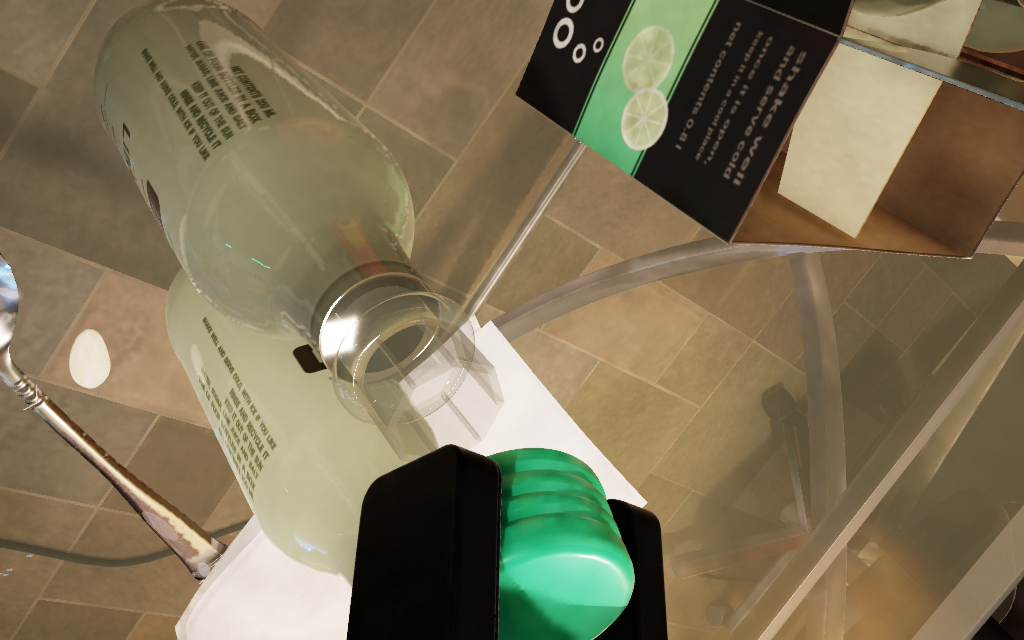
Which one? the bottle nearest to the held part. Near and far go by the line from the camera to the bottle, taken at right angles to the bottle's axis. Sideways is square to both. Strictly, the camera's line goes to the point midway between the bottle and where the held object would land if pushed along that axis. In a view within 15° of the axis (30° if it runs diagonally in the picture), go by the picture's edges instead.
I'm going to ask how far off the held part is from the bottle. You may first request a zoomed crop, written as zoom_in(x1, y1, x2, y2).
zoom_in(270, 260, 650, 640)
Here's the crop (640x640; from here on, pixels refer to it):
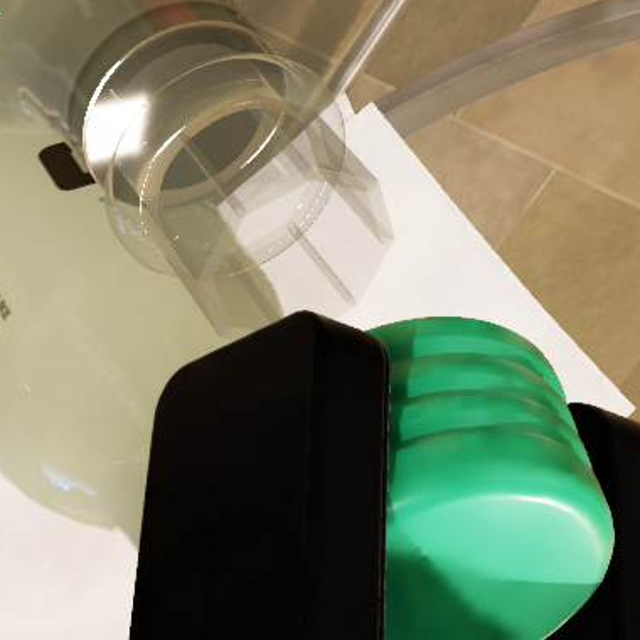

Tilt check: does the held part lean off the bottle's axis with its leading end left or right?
right

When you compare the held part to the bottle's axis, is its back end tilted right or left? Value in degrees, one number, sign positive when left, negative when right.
16

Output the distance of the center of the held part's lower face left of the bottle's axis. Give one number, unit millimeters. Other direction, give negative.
1.4

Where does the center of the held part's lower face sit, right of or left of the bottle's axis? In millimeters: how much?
left, 1.4 mm

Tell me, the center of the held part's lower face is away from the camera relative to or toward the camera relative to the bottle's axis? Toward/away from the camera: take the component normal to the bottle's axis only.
toward

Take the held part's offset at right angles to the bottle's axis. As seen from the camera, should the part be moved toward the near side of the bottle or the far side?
far
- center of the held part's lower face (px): (405, 420)
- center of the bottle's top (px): (299, 259)
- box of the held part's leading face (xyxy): [249, 308, 555, 521]
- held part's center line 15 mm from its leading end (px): (451, 571)
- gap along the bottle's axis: 22.8 mm
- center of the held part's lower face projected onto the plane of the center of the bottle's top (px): (283, 262)
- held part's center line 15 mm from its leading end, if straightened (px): (502, 546)
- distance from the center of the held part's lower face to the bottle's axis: 1.7 mm
